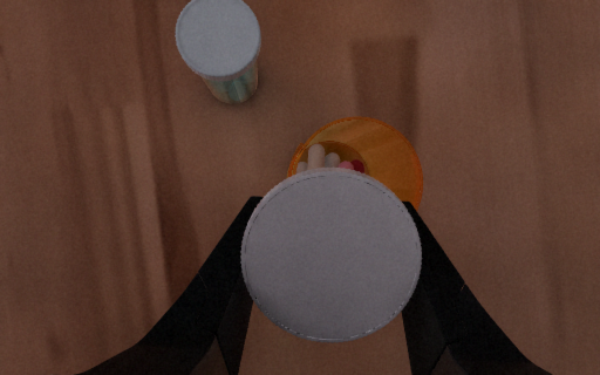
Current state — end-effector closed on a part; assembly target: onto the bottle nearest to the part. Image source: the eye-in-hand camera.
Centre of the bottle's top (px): [358, 183]
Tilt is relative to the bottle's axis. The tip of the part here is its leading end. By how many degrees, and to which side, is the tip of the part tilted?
6° to the right
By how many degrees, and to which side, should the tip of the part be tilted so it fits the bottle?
6° to the left
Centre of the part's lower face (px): [329, 252]
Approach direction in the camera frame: [-0.08, -0.02, 1.00]
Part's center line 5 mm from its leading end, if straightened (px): [332, 255]
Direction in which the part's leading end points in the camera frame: [0.03, -0.19, 0.98]
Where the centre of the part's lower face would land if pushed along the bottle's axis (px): [320, 242]
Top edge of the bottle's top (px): [358, 115]
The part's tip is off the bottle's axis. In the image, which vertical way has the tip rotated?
Up
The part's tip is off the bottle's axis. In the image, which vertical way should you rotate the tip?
Down
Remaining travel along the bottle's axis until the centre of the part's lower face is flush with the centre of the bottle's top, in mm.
Can't tell exactly from nearly end-on: about 9 to 24 mm. A look from the side would help.
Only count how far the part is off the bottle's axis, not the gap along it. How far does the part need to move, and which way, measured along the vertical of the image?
18 mm toward the top
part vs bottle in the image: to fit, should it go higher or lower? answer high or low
high
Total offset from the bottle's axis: 22 mm
